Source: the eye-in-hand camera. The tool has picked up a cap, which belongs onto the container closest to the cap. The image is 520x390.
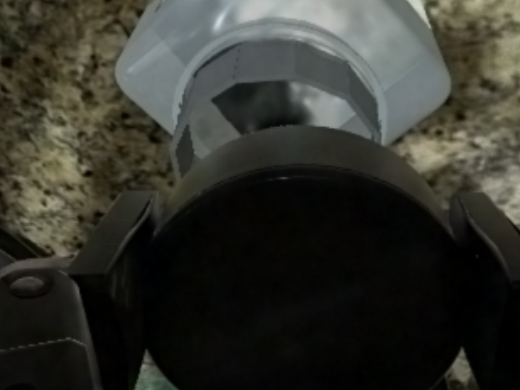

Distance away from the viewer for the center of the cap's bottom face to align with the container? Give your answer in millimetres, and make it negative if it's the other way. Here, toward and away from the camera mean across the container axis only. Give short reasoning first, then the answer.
Leading end at (304, 262), container at (276, 167)
Gap along the axis ≈ 33.3 mm
Pushed straight on, it lands at (305, 155)
Its miss has a component of 13.1 px toward the viewer
Scale that way ≈ 3.5 px/mm
Offset = 13.1 / 3.5 = 3.7 mm
Answer: 3.7
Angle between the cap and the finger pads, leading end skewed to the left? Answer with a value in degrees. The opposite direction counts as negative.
0
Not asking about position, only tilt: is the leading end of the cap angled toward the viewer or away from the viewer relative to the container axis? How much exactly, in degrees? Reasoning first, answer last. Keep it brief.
If it were straight, the cap would be seen about 46° from end-on
It's seen about 34° from end-on
Its tail end leans 46 - 34 = 12° toward the viewer, so its leading end points away from the viewer
Answer: Away, 12 deg
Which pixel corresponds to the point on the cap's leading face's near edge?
(311, 123)
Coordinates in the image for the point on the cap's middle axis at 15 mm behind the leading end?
(304, 313)
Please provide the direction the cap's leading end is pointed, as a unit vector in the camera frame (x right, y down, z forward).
[0.01, -0.35, 0.94]
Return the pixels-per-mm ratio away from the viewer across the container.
3.4
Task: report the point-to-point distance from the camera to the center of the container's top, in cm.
14.7 cm
